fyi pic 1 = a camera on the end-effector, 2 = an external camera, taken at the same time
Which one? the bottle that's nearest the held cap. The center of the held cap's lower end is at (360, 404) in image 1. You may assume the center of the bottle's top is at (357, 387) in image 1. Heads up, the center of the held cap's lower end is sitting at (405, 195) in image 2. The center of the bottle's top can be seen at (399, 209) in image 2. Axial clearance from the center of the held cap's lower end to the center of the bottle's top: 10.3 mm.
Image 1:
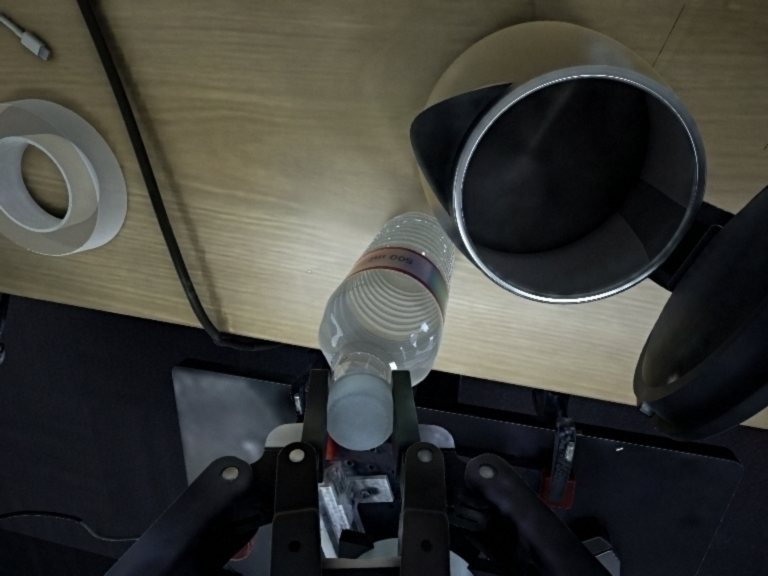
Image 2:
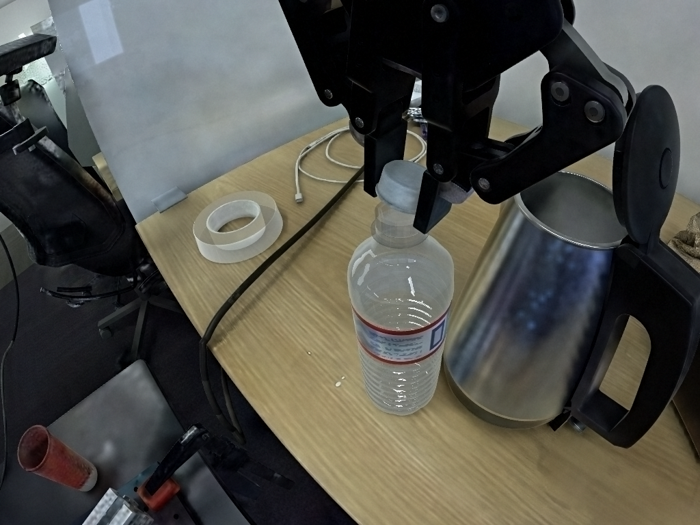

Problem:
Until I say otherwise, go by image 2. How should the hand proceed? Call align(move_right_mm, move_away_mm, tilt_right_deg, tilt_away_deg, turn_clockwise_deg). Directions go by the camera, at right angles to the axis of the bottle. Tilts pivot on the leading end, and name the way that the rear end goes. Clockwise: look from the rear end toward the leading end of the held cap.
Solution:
align(-2.7, 2.4, -17, 1, 0)
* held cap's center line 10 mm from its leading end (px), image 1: (360, 417)
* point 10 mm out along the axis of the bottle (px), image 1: (351, 402)
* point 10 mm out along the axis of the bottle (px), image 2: (399, 193)
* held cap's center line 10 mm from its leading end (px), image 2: (410, 177)
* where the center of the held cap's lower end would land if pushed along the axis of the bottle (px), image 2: (405, 212)
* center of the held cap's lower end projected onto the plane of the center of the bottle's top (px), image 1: (366, 389)
